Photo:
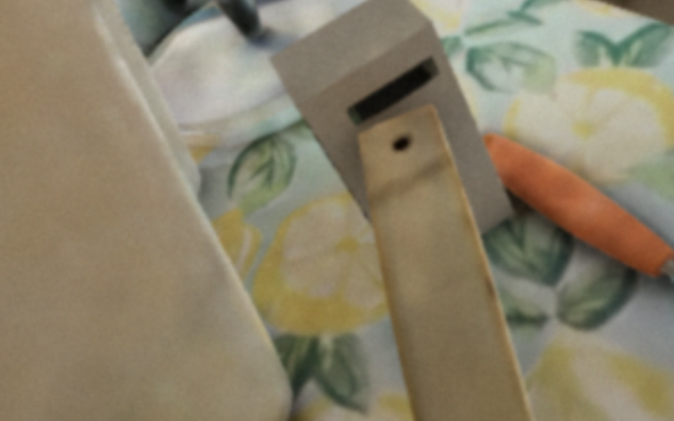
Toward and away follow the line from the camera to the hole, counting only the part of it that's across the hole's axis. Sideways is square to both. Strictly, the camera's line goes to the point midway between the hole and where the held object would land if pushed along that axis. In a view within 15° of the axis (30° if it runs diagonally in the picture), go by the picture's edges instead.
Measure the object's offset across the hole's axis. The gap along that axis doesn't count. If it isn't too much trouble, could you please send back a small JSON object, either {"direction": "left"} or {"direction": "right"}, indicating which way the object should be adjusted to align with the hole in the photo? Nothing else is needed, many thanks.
{"direction": "right"}
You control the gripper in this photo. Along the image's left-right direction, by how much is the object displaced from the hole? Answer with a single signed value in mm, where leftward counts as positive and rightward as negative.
+5.7 mm
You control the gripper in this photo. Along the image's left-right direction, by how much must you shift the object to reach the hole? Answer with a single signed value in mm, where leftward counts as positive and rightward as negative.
-5.7 mm
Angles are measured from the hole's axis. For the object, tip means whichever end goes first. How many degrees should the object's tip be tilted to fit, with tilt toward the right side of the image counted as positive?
-15°
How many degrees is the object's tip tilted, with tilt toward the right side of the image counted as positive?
15°
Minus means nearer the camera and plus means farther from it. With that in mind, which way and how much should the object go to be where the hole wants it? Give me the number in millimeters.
-5.4 mm
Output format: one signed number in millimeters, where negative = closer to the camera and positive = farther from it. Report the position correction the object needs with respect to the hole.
-5.4
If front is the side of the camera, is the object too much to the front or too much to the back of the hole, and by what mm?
Too much to the back, 5.4 mm.
